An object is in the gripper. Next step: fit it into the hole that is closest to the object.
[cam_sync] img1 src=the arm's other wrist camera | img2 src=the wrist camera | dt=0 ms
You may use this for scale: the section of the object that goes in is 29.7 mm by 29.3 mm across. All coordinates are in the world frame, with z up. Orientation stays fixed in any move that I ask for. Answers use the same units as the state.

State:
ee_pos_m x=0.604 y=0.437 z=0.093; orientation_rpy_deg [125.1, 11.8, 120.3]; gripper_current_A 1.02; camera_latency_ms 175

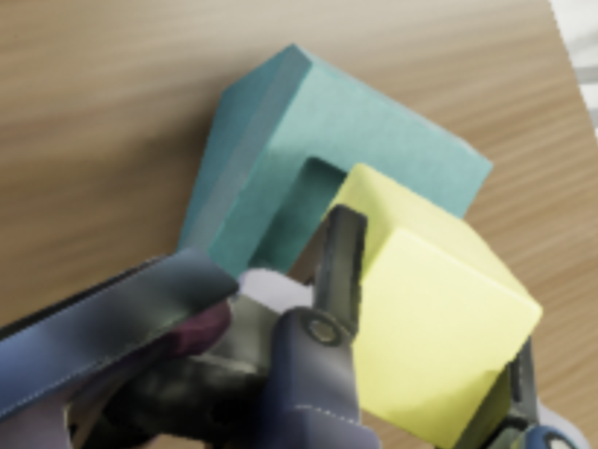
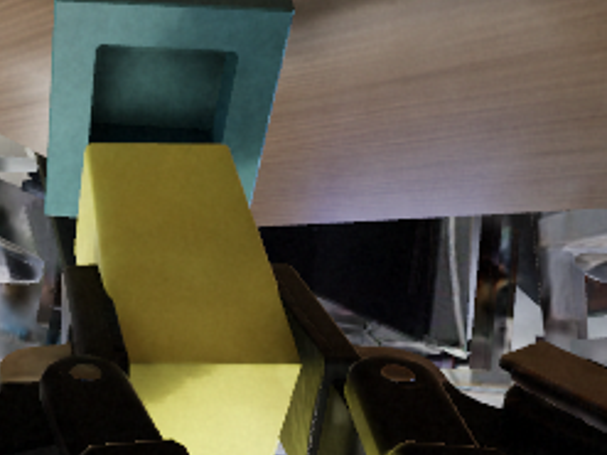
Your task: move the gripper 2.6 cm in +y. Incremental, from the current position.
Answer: x=0.000 y=0.026 z=0.000
